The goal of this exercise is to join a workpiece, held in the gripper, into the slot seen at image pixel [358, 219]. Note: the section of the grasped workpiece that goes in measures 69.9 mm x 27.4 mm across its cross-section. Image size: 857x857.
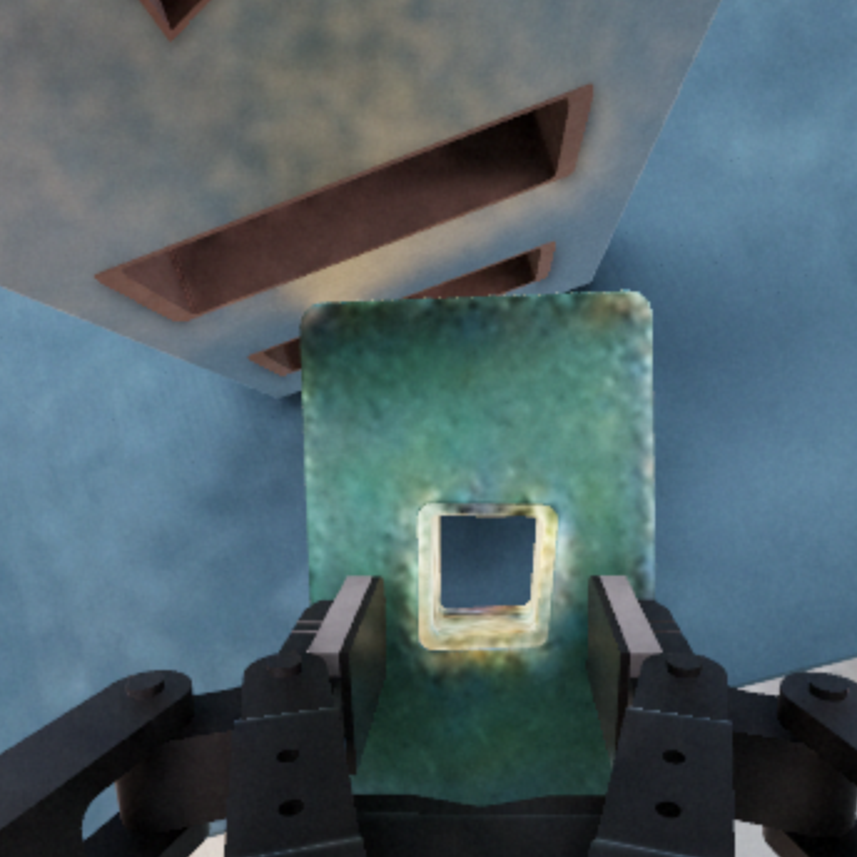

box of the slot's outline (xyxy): [116, 95, 571, 315]
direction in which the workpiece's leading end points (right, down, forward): [-0.02, -0.99, -0.14]
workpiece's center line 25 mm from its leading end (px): (479, 423)
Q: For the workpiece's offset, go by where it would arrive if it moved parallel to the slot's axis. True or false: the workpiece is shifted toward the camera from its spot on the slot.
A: False
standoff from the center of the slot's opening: 12.5 mm
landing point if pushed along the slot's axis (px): (456, 247)
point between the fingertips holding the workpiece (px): (486, 630)
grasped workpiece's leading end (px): (476, 303)
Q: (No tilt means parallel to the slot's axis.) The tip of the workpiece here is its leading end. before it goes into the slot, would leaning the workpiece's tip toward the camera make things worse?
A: yes
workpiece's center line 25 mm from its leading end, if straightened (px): (517, 415)
